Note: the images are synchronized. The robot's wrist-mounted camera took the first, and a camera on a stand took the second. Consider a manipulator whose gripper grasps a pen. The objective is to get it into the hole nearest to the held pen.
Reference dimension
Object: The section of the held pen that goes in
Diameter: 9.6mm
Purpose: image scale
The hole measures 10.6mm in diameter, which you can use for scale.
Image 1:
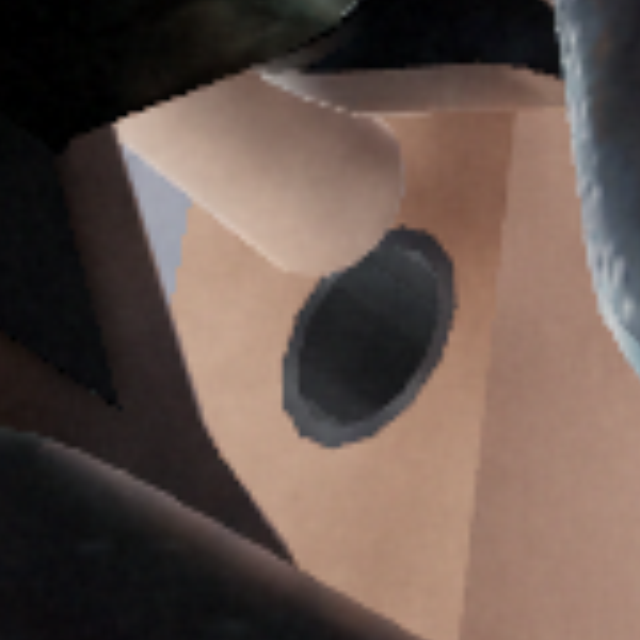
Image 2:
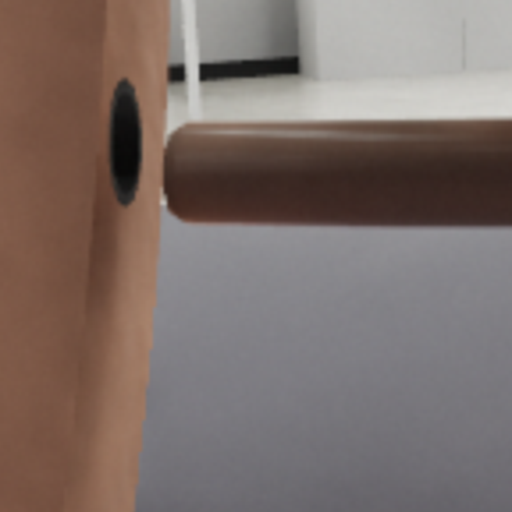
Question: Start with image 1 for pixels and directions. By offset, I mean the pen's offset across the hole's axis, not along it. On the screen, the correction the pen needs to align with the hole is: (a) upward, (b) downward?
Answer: (b) downward
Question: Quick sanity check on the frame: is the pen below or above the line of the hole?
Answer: Above
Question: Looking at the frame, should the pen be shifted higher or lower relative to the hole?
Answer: Lower
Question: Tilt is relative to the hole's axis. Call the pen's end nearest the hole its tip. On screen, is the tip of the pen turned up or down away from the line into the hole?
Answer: down
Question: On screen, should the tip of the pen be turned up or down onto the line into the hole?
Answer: up
